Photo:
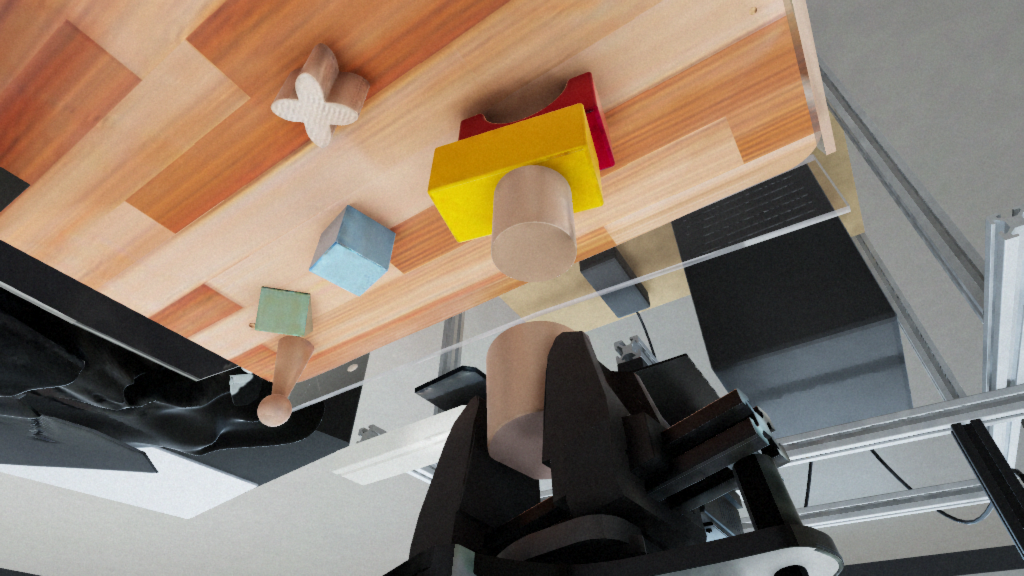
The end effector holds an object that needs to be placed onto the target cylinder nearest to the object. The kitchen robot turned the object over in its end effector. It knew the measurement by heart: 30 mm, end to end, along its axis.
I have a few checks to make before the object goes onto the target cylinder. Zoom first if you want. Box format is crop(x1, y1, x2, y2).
crop(400, 110, 740, 450)
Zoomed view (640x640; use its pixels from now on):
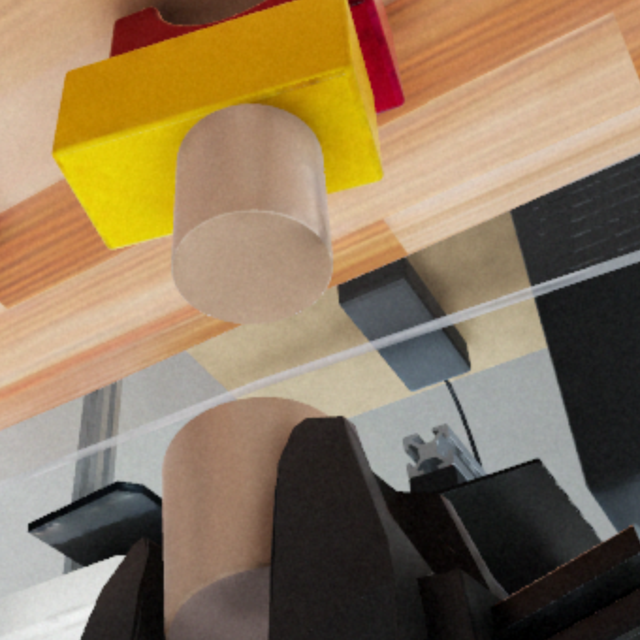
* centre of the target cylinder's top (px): x=252, y=271
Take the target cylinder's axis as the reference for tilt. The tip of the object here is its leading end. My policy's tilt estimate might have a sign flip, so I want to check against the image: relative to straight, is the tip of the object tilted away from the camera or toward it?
The tip is tilted away from the camera.
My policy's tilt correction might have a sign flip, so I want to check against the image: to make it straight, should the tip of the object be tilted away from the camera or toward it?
The tip should be tilted toward the camera.
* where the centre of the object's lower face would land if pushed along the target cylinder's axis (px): x=252, y=284
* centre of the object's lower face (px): x=257, y=464
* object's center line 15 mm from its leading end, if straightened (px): x=259, y=552
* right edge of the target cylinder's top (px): x=334, y=269
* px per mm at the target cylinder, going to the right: 5.7
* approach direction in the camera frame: [0.01, -0.75, 0.66]
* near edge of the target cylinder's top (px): x=250, y=210
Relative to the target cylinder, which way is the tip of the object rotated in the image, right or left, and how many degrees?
Left, 4 degrees
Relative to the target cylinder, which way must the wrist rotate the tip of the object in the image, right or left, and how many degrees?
Right, 4 degrees
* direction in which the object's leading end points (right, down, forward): [-0.05, -0.62, 0.78]
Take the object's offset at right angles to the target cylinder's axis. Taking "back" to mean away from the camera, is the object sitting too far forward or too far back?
too far back
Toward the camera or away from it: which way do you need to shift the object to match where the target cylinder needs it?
Toward
